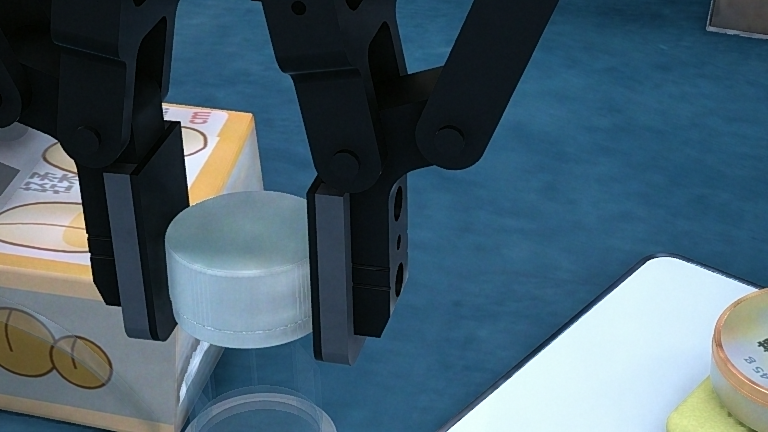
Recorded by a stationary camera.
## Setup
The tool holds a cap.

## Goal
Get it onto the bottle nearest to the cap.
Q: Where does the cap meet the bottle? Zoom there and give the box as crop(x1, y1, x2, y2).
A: crop(100, 162, 370, 432)
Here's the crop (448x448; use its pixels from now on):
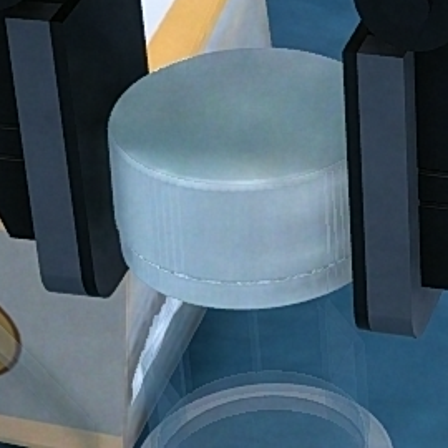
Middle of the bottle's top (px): [253, 351]
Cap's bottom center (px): [255, 235]
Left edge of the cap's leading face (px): [121, 246]
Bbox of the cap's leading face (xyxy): [121, 166, 387, 310]
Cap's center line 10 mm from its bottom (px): [250, 161]
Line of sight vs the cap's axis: 57.5 degrees
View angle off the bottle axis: 52.4 degrees
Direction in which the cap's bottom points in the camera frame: [0.02, 0.87, 0.50]
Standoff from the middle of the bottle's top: 13.9 mm
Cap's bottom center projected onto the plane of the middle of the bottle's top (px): [263, 332]
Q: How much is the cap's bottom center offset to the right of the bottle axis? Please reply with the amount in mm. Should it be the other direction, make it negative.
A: 1.4
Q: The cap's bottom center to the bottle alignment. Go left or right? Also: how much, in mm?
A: Left, 1.4 mm
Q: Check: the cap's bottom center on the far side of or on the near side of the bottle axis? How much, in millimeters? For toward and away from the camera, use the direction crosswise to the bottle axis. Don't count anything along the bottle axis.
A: Far side, 3.4 mm
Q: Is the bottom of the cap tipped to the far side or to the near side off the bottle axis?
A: Near side
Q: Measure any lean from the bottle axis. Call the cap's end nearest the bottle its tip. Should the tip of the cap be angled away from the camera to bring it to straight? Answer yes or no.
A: yes
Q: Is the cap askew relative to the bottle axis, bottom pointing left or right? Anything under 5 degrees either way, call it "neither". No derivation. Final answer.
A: neither
